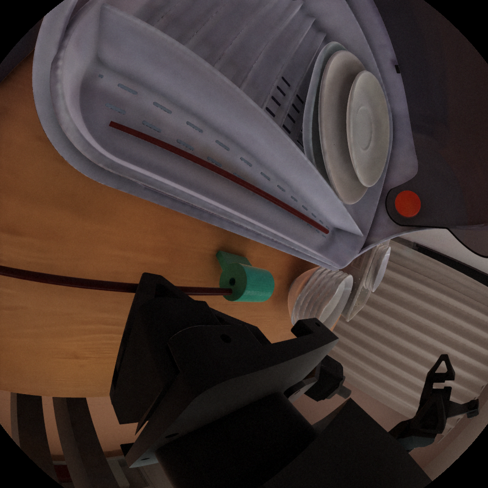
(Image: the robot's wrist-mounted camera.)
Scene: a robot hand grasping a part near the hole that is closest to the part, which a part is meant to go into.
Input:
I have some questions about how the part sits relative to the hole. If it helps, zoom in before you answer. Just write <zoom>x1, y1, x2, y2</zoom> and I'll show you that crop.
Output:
<zoom>160, 240, 260, 340</zoom>
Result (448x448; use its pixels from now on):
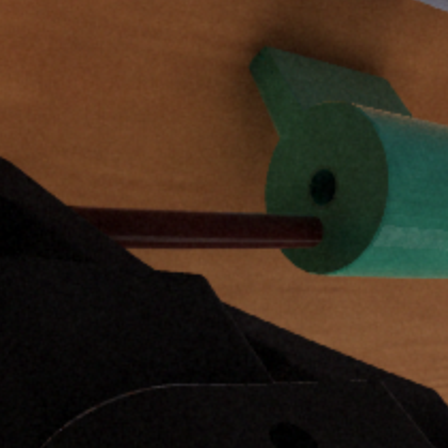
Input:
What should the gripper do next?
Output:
Tilt the part's back end 3° toward the top of the picture and 4° away from the viewer, pivoting on its leading end. Shift the part 8.9 mm toward the top of the picture and 2.4 mm away from the viewer. Then slide it straight in.
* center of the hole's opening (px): [322, 187]
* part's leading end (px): [311, 231]
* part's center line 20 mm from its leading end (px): [237, 230]
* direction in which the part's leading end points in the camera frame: [0.61, 0.17, 0.77]
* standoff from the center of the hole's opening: 4.3 mm
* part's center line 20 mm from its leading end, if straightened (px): [232, 223]
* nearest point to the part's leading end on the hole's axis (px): [307, 185]
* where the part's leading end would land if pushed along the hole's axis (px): [326, 232]
